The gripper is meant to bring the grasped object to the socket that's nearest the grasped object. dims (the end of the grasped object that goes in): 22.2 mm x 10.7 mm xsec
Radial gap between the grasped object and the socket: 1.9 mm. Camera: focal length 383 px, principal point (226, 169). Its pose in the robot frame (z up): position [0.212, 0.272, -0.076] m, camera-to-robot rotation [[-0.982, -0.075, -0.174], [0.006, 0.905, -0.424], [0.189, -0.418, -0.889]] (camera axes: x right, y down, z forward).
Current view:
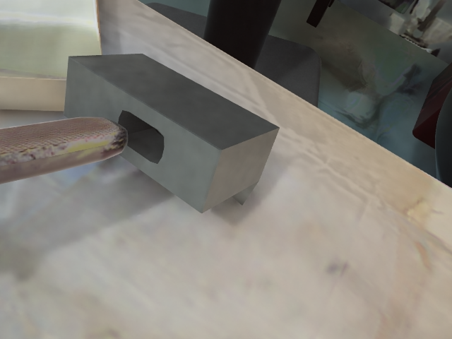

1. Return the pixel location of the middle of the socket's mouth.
(139, 136)

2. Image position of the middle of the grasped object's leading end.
(120, 133)

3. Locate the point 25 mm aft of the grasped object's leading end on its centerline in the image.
(52, 144)

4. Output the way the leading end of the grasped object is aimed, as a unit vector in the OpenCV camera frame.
[0.73, -0.22, 0.64]

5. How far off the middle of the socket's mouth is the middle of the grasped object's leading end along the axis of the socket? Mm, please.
9 mm

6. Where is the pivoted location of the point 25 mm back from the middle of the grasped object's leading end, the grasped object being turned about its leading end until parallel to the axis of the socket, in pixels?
(60, 147)

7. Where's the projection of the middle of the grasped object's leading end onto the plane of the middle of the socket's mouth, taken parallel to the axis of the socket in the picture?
(138, 128)

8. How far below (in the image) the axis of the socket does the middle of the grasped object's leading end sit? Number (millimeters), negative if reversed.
-3

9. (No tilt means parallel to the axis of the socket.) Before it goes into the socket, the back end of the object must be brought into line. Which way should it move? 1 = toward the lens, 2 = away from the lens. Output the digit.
1

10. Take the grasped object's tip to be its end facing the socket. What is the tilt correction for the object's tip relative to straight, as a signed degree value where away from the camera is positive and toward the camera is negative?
+12°

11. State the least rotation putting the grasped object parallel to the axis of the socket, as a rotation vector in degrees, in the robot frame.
[2, -9, 9]

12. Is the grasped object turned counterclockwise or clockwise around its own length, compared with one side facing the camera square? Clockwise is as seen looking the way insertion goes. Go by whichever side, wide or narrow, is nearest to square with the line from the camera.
clockwise

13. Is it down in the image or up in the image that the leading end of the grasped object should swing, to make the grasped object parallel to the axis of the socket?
up

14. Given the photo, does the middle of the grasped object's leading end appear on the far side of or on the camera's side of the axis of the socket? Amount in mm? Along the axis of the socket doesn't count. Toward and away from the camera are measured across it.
camera's side, 1 mm

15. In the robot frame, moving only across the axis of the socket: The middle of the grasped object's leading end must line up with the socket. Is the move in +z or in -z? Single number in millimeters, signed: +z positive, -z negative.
-2

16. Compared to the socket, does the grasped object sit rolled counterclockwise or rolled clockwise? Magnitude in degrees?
counterclockwise, 9°

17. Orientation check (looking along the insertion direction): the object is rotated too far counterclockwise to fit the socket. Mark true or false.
True

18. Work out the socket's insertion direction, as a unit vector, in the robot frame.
[-0.67, -0.57, -0.48]

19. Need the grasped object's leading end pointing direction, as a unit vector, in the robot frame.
[-0.82, -0.46, -0.34]
